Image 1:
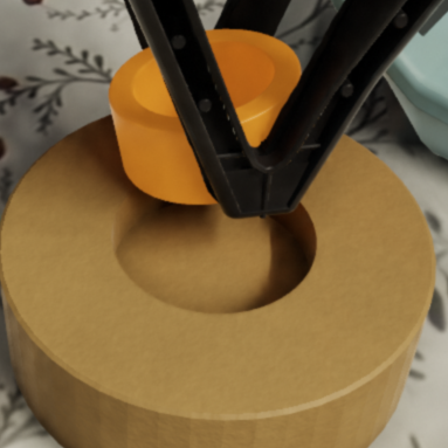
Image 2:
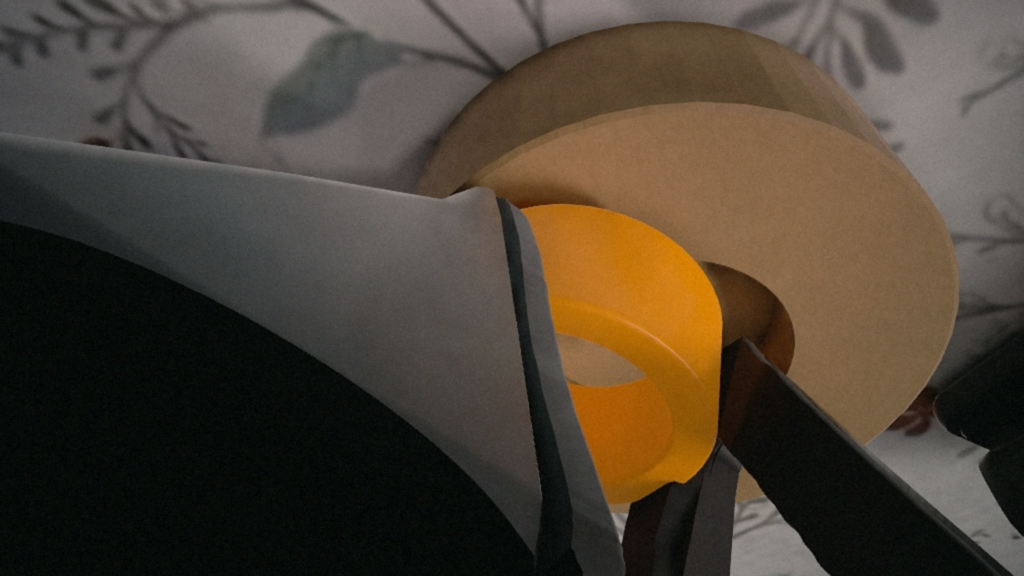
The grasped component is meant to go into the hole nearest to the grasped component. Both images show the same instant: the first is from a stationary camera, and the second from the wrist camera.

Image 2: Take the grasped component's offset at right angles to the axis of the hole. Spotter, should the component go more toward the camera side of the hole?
No
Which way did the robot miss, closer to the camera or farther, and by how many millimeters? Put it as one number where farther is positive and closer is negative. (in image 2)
-16.2 mm
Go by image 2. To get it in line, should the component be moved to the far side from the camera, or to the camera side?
To the far side from the camera, 16.2 mm.
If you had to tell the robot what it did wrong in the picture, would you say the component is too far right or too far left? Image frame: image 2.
I'd say it's too far left.
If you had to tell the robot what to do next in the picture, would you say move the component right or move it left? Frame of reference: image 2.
I'd say move it right.
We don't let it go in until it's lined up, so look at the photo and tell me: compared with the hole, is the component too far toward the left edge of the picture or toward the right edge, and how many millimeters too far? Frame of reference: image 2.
Toward the left edge, 11.0 mm
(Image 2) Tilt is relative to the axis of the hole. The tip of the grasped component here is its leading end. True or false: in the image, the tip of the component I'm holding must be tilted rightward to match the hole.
False
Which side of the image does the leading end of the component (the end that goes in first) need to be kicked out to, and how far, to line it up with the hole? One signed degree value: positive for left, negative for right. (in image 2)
12°
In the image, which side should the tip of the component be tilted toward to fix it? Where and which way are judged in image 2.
Left
